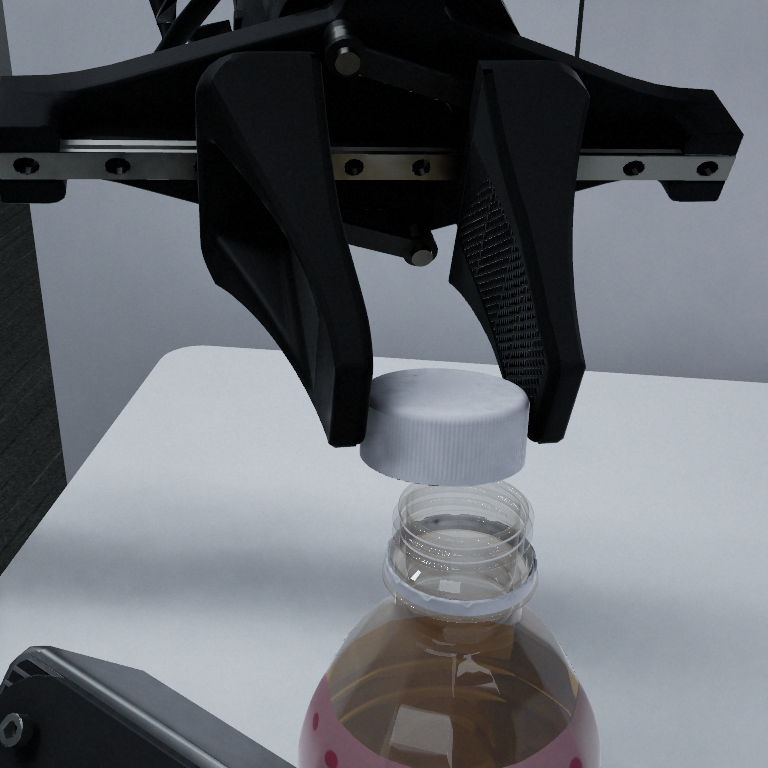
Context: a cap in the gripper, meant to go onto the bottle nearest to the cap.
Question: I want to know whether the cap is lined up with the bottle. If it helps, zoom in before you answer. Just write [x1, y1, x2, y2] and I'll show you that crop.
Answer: [290, 360, 580, 650]
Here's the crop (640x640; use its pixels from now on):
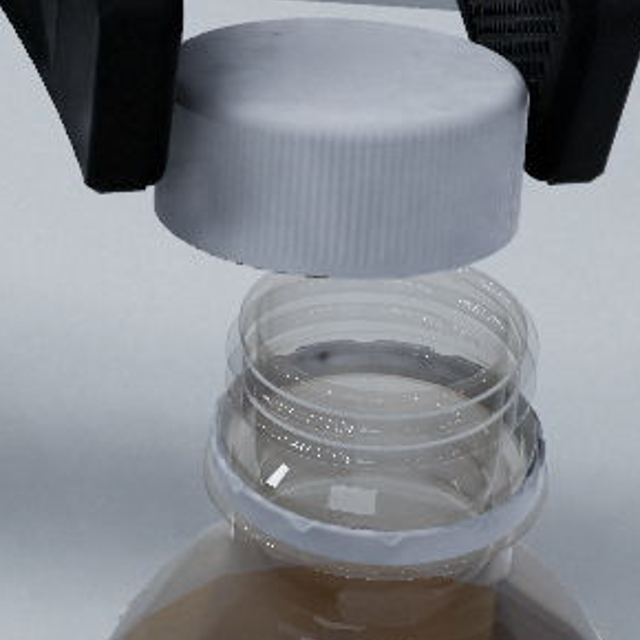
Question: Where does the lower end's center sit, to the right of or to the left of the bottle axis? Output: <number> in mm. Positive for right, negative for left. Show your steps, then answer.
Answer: Lower end at (335, 212), bottle at (385, 316)
Gap along the axis ≈ 12.2 mm
Pushed straight on, it lands at (329, 336)
Its miss has a component of 54.9 px left
Scale that way ≈ 11.71 px/mm
Offset = 54.9 / 11.71 = 4.7 mm
Answer: -4.7
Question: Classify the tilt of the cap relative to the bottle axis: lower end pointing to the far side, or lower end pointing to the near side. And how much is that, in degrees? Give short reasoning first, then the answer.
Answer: Lower end at (335, 212)
10 mm back along its center line: (341, 97)
If it were straight, that would be at (340, 104)
The difference has a component of 9.5 px to the far side
At about 5.67 px/mm, that's 9.5 / 5.67 = 1.7 mm
Its upper end leans asin(1.7 / 10) = 10° that way, so its lower end points to the near side
Answer: Near side, 10°
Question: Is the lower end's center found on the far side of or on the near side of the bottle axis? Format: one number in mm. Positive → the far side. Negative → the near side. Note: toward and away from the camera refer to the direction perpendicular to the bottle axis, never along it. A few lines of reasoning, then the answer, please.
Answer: Lower end at (335, 212), bottle at (385, 316)
Gap along the axis ≈ 12.2 mm
Pushed straight on, it lands at (329, 336)
Its miss has a component of 23.2 px to the near side
Scale that way ≈ 6.36 px/mm
Offset = 23.2 / 6.36 = 3.6 mm
Answer: -3.6
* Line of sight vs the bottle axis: 58°
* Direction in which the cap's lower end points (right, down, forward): [-0.04, 0.96, 0.29]
